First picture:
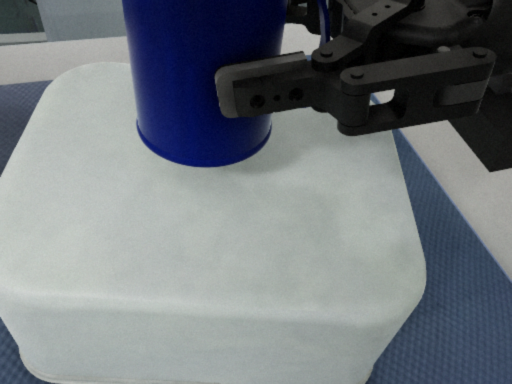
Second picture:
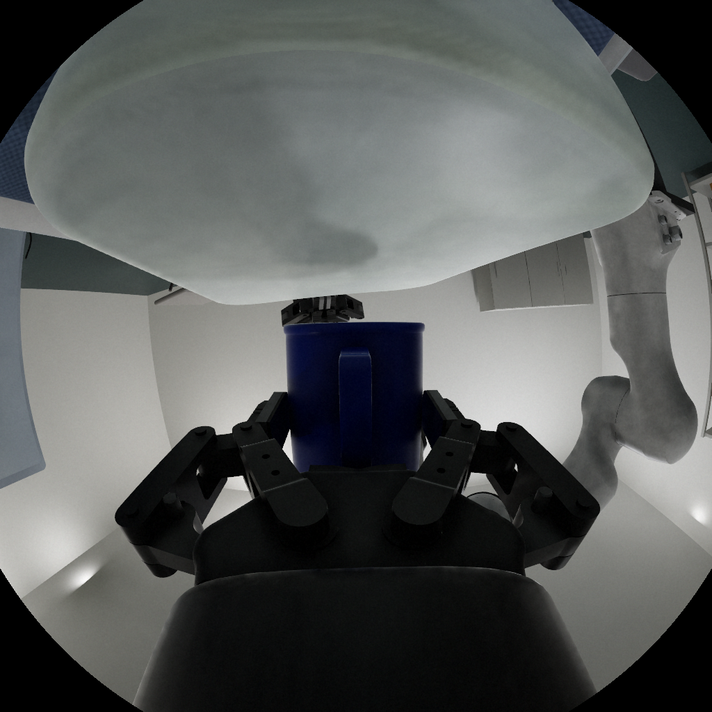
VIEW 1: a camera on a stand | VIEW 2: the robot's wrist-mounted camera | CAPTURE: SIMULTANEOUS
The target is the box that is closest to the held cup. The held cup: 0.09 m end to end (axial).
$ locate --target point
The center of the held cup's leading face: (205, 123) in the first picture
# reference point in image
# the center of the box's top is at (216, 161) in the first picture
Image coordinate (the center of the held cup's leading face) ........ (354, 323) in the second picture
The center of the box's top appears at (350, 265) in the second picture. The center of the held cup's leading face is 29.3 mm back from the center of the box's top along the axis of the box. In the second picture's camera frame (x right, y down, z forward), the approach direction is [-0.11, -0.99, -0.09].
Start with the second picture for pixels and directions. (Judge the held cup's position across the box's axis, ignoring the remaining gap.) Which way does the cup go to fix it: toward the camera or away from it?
Toward the camera, 7.4 mm.
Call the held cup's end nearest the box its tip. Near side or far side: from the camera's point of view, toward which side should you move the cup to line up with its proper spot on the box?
Near side
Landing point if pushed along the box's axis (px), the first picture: (204, 160)
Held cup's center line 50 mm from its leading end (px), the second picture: (355, 416)
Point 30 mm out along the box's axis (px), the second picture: (356, 324)
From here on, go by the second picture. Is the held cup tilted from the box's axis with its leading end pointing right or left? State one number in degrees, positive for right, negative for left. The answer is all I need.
+5.4
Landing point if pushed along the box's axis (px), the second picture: (348, 268)
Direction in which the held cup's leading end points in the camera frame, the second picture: [-0.01, -1.00, -0.10]
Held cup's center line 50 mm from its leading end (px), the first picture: (205, 37)
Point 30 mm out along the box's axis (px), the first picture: (219, 124)
